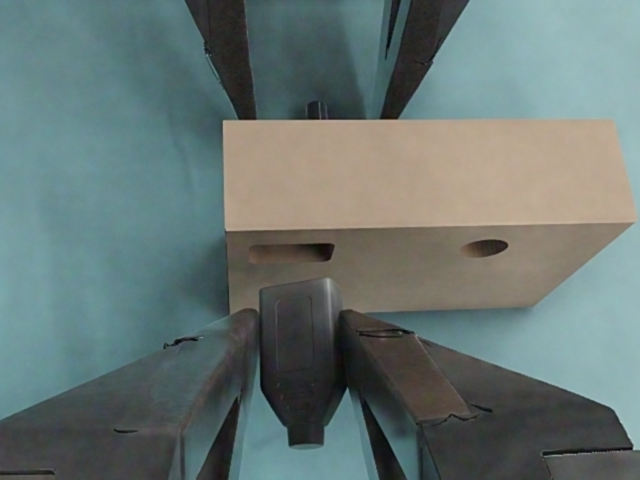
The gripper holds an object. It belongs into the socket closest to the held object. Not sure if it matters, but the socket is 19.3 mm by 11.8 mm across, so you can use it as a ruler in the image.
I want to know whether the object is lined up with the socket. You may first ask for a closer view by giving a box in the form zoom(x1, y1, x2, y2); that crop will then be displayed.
zoom(130, 100, 430, 400)
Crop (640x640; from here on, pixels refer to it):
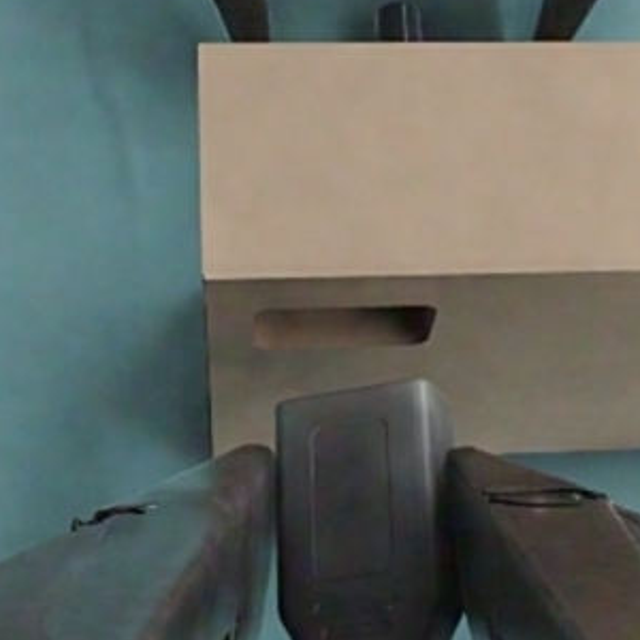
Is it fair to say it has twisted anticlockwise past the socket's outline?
Yes
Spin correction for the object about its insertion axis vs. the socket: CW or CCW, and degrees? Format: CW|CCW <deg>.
CW 25
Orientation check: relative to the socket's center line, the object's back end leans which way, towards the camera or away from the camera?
Towards
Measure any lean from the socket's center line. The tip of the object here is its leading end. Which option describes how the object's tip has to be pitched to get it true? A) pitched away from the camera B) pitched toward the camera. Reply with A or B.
B
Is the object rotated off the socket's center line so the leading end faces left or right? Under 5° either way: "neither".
neither
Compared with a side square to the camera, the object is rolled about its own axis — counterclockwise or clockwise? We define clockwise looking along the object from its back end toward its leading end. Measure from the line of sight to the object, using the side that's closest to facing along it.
Counterclockwise
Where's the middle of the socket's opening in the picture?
(343, 327)
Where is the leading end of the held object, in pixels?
(363, 400)
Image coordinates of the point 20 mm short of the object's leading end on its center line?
(370, 586)
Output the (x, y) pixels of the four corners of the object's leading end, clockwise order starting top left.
(269, 398), (426, 371), (456, 403), (305, 427)
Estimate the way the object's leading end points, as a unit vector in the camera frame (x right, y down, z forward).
[-0.05, -0.91, 0.42]
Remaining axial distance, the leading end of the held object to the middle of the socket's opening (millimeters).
8.2 mm
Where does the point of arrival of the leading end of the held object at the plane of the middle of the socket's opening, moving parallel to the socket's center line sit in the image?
(359, 328)
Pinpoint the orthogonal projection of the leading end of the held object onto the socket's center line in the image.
(347, 400)
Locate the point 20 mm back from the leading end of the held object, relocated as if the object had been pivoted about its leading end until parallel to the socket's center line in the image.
(374, 588)
